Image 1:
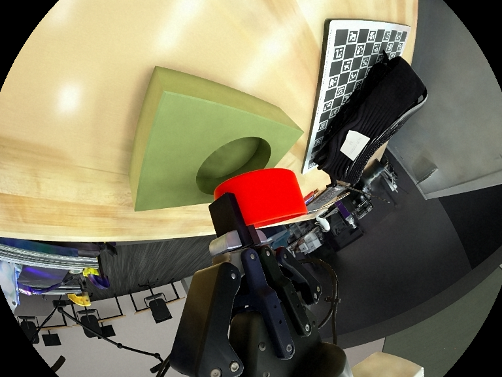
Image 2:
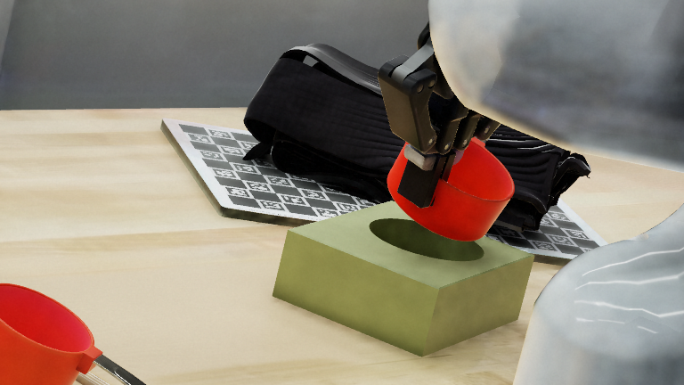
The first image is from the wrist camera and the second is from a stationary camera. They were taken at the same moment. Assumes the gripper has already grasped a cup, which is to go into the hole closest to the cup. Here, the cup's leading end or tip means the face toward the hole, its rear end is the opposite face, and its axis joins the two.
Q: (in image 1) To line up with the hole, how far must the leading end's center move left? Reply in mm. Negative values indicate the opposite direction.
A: 7
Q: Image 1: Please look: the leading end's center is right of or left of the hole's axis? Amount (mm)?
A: Right, 7 mm
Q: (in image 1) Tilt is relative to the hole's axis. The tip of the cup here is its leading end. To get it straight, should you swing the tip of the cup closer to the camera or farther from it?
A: farther
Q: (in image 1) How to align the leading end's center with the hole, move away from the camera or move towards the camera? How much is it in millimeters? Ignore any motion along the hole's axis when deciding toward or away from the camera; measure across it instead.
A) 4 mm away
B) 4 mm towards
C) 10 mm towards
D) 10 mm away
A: B
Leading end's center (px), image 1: (254, 183)
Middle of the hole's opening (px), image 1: (235, 169)
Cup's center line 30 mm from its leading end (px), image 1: (262, 218)
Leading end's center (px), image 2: (435, 206)
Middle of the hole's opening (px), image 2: (426, 239)
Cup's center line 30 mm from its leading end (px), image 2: (458, 169)
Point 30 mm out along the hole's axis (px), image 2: (438, 194)
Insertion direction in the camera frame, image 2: [-0.23, 0.94, 0.26]
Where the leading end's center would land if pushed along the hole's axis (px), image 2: (428, 236)
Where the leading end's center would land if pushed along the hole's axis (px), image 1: (243, 167)
